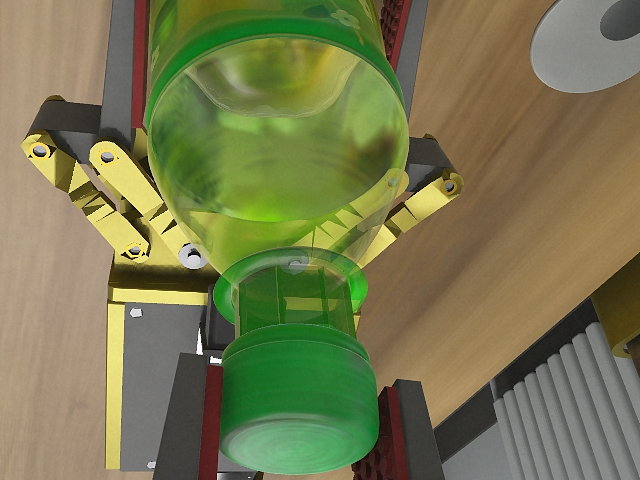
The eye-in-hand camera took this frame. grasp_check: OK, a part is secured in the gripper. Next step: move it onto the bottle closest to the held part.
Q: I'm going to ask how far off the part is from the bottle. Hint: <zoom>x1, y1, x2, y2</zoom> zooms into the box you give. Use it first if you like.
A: <zoom>150, 240, 390, 480</zoom>
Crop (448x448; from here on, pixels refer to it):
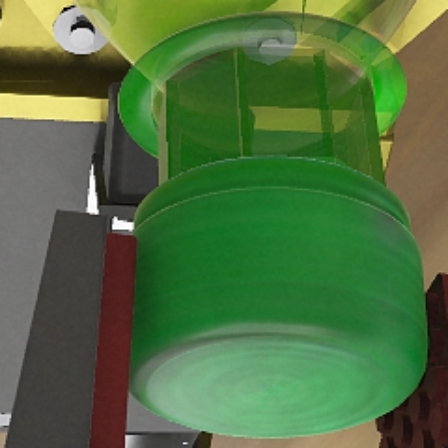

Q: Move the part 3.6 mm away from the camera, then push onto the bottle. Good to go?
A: Not yet. Tilt the part's rear end 4 degrees right, pivoting on its leading end. Then make that move, and push it straight on.

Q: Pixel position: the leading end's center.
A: (272, 227)

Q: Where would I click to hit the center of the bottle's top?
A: (272, 213)

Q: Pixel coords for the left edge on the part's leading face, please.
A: (134, 230)

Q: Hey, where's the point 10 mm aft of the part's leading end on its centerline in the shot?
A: (271, 319)

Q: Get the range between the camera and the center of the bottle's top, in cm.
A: 13.9 cm

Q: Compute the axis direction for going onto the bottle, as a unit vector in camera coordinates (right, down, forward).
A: [-0.09, -0.79, 0.61]

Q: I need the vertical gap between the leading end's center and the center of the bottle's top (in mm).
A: 3.5 mm

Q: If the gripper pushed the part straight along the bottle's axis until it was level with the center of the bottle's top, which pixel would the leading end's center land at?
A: (270, 196)
